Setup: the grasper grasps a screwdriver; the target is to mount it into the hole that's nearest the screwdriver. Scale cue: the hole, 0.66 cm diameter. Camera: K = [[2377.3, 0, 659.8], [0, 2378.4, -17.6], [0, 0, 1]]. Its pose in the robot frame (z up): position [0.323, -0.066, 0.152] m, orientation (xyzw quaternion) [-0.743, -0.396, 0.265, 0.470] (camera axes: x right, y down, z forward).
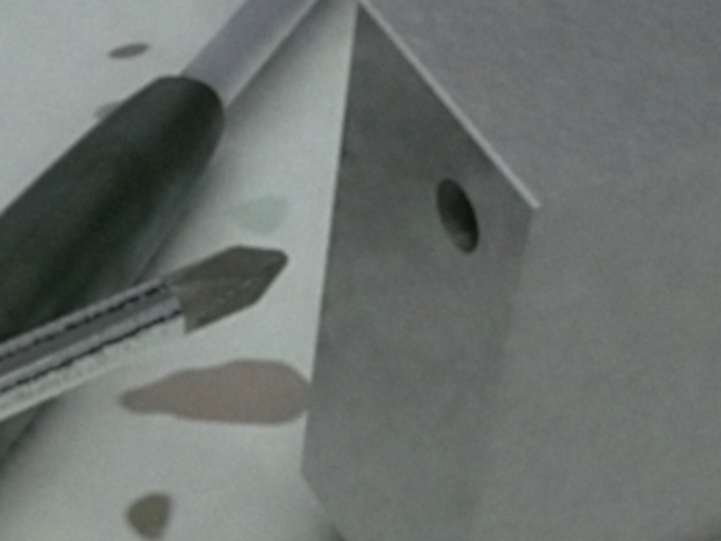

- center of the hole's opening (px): [457, 215]
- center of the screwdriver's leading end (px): [284, 257]
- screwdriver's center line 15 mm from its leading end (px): [113, 332]
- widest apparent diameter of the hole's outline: 80 px
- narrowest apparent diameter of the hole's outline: 35 px
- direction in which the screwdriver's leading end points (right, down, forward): [0.73, -0.29, 0.61]
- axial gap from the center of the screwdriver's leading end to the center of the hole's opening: 17 mm
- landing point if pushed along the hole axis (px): [470, 188]
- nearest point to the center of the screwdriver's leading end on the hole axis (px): [274, 285]

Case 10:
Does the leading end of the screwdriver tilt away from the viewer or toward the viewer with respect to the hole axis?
away

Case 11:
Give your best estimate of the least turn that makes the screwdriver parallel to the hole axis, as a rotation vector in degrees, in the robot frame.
[0, 0, -6]

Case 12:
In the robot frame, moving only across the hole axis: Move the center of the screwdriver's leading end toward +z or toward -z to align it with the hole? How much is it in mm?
-z, 4 mm

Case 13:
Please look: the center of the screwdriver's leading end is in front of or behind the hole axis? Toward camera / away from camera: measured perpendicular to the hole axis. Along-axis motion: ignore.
in front

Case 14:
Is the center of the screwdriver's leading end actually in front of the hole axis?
yes

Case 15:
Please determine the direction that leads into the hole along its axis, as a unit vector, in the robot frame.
[-0.07, 1.00, 0.00]

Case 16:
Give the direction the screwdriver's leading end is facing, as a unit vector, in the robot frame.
[-0.17, 0.99, -0.01]

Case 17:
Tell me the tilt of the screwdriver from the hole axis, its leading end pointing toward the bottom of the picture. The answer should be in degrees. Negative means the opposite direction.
-3.1

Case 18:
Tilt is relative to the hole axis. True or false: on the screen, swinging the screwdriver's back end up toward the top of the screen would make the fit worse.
False
